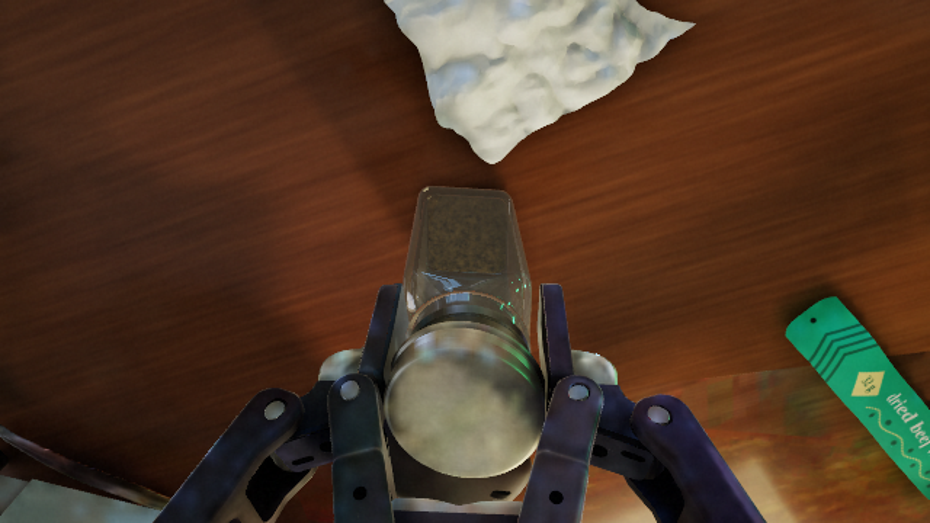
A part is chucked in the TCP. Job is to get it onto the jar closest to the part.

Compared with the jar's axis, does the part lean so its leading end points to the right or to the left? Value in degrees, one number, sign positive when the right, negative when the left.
5
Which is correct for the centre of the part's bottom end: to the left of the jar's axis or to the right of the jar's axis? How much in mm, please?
left, 0.5 mm
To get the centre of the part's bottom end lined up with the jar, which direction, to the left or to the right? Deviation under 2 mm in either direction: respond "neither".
neither
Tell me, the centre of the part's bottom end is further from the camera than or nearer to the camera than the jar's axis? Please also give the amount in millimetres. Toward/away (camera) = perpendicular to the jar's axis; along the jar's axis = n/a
nearer, 4.6 mm
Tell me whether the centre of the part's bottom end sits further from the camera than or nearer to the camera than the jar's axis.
nearer
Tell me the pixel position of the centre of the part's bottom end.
[467, 389]
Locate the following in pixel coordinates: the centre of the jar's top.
[468, 370]
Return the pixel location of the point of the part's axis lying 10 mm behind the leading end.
[466, 412]
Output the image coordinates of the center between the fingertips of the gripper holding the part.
[471, 299]
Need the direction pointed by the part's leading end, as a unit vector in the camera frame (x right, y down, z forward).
[0.05, -0.43, 0.90]
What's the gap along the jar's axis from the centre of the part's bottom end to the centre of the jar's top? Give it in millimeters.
14.2 mm
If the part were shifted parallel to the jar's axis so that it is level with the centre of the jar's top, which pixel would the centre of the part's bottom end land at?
[466, 359]
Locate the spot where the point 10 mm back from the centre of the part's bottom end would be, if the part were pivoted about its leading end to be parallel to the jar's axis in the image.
[469, 413]
